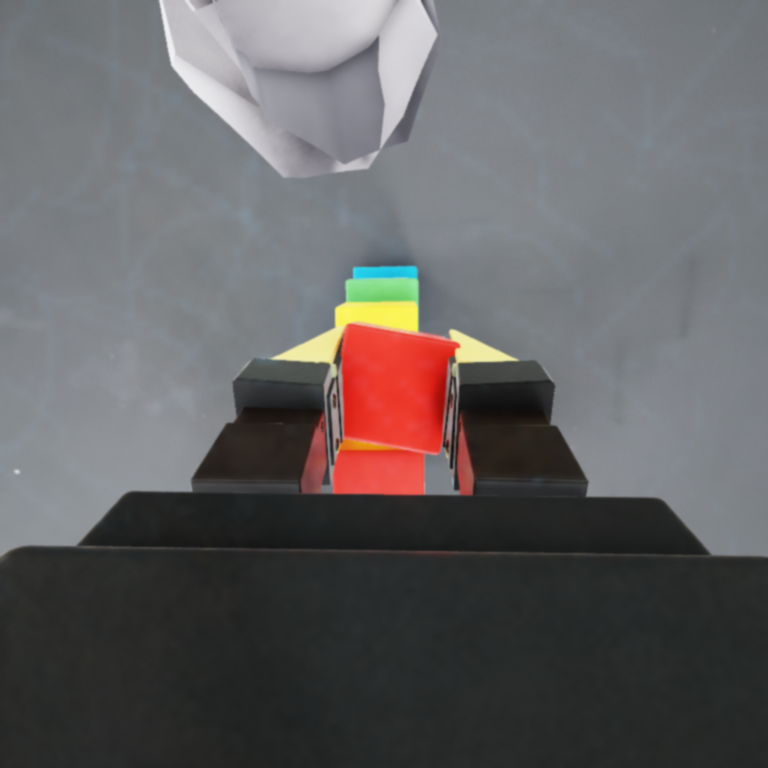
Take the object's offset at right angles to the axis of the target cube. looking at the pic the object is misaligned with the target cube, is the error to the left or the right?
to the right
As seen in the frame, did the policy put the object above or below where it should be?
Below
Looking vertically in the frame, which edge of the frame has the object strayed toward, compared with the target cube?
The bottom edge
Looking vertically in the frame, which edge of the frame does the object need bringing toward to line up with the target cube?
The top edge
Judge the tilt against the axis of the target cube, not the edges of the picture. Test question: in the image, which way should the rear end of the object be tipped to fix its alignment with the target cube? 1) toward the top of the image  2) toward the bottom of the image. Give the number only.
2
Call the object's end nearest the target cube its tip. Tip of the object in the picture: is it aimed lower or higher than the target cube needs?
lower
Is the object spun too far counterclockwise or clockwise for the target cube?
Clockwise
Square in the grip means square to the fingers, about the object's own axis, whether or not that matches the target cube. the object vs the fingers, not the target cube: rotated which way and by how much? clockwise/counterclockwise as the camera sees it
clockwise, 10°
